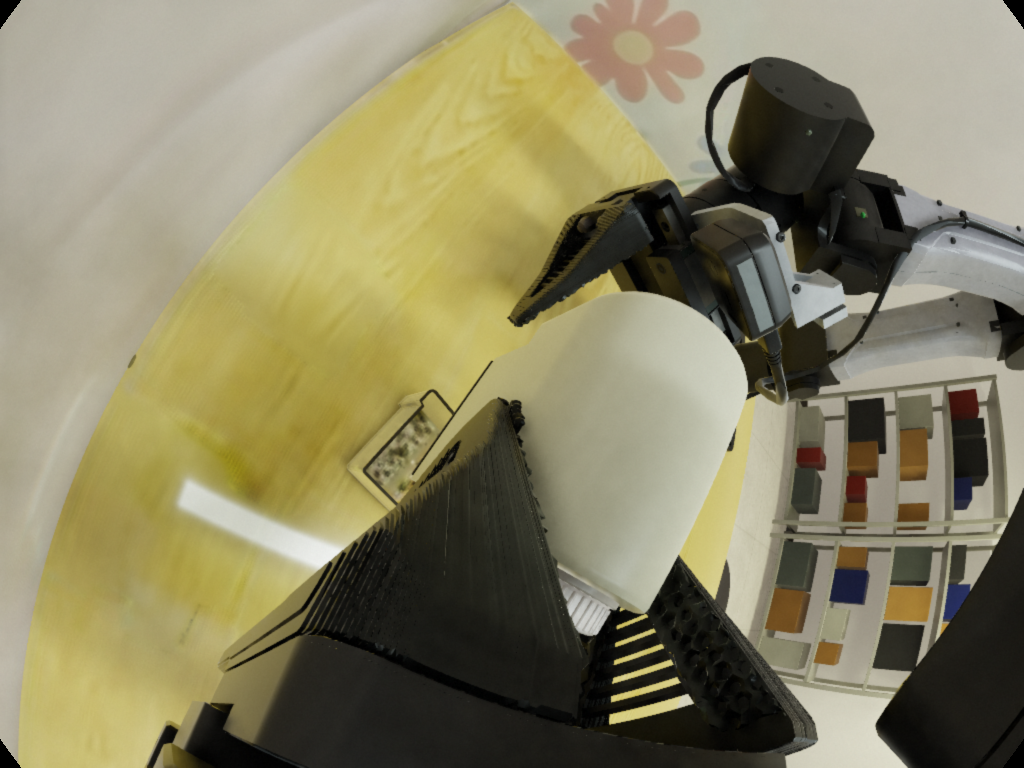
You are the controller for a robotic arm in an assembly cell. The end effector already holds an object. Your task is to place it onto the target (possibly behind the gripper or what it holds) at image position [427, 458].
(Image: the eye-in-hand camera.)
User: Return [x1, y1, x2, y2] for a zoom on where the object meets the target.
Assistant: [190, 90, 810, 710]
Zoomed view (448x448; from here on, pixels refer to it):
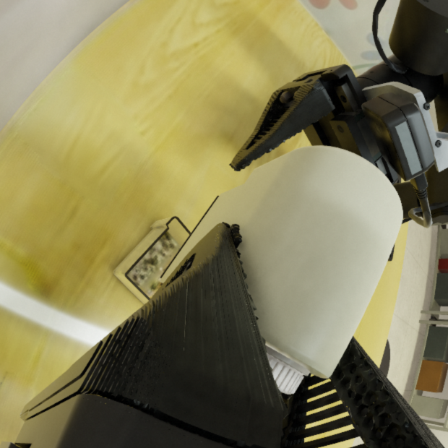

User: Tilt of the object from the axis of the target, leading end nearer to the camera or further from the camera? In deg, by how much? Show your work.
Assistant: If it were straight, the object would be seen about 38° from end-on
It's seen about 24° from end-on
Its rear end leans 38 - 24 = 14° nearer to the camera, so its leading end points further from the camera
Answer: 14° further

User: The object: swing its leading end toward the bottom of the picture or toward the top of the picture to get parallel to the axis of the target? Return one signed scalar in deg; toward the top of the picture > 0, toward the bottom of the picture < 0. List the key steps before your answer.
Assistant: Leading end at [229, 266]
50 mm back along its center line: [291, 271]
If it were straight, that would be at [315, 270]
The difference has a component of 3.0 px toward the bottom of the picture
At about 2.91 px/mm, that's 3.0 / 2.91 = 1.0 mm
Its rear end leans asin(1.0 / 50) = 1° that way, so its leading end points toward the top of the picture
Answer: -1

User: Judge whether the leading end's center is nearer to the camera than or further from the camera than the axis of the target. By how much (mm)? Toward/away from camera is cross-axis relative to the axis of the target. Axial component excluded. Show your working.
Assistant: Leading end at [229, 266], target at [171, 266]
Gap along the axis ≈ 75.9 mm
Pushed straight on, it lands at [160, 261]
Its miss has a component of 11.5 px nearer to the camera
Scale that way ≈ 1.31 px/mm
Offset = 11.5 / 1.31 = 8.8 mm
Answer: 8.8 mm nearer

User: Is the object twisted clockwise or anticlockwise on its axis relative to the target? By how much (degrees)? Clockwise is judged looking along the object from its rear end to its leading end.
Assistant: 9° anticlockwise

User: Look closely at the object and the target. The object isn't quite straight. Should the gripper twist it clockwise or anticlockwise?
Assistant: clockwise
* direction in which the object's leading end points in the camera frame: [-0.42, 0.12, 0.90]
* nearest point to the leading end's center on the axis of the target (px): [243, 273]
